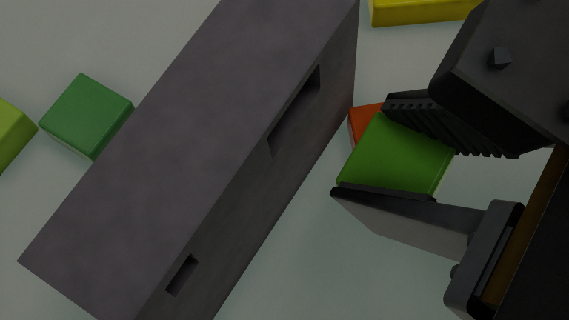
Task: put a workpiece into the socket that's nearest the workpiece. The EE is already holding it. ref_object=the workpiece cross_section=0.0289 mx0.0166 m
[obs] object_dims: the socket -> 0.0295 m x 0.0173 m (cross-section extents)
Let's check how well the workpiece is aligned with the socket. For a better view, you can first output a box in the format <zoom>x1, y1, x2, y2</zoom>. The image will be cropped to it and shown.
<zoom>200, 0, 460, 260</zoom>
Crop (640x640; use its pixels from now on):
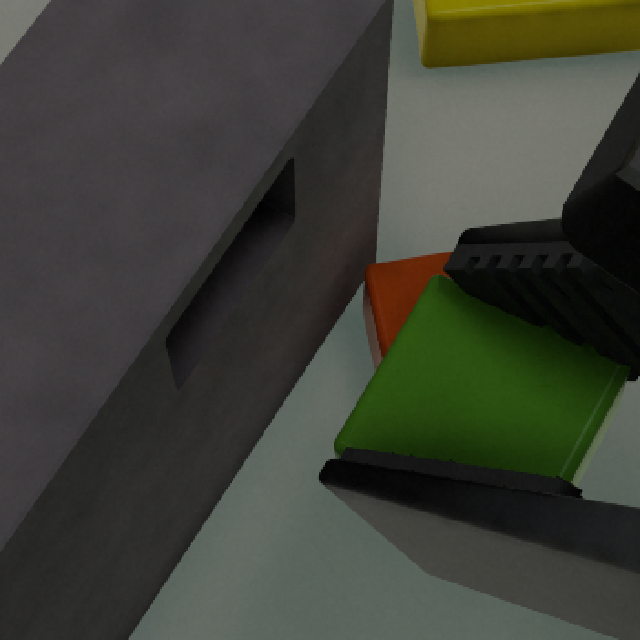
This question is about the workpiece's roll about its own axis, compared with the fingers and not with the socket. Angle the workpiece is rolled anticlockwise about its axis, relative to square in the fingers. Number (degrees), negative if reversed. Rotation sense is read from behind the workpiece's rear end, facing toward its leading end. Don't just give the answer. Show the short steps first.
Across its leading end, its midline runs from (332, 467) to (434, 294)
Square in the fingers, that would run from (332, 466) to (434, 294)
So it's rolled about 0°
=> 0
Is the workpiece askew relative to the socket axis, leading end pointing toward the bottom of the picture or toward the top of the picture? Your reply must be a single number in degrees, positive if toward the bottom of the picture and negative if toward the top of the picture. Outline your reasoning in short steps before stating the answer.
Leading end at (384, 379)
20 mm back along its center line: (517, 444)
If it were straight, that would be at (515, 450)
The difference has a component of 7.3 px toward the top of the picture
At about 7.55 px/mm, that's 7.3 / 7.55 = 1.0 mm
Its rear end leans asin(1.0 / 20) = 3° that way, so its leading end points toward the bottom of the picture
=> 3
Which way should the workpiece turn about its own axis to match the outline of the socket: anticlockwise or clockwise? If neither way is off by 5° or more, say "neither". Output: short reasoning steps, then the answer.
Across its leading end, its midline runs from (332, 467) to (434, 294)
Matched to the socket, that would run from (332, 466) to (434, 295)
So it's rolled about 1° anticlockwise
=> neither
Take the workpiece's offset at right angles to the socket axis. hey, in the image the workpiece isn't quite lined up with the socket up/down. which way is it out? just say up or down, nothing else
down
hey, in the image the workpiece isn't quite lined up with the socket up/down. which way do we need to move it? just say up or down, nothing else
up
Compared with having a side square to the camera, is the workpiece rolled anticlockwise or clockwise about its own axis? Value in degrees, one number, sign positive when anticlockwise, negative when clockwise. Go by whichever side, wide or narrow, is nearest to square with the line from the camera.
-20
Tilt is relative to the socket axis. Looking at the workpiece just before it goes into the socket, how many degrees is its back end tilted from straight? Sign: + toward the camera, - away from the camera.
+3°
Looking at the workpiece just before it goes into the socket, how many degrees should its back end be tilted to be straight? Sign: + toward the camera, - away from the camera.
-3°
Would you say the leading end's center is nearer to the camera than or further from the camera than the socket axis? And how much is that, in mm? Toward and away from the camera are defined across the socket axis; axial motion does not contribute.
Further, 19.7 mm
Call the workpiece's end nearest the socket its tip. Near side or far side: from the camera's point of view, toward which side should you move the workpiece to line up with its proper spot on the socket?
Near side
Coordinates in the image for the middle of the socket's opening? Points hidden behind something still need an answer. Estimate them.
(234, 275)
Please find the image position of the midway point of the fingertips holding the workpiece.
(449, 401)
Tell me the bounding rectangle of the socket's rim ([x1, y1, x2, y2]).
[164, 153, 296, 393]
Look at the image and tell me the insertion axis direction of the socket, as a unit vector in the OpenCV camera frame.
[-0.84, -0.48, 0.26]
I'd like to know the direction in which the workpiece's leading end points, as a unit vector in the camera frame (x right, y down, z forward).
[-0.85, -0.43, 0.30]
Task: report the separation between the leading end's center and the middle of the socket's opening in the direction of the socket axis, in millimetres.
20.0 mm
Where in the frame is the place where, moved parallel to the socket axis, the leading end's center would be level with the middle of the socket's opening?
(259, 311)
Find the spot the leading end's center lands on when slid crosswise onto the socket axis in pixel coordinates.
(371, 349)
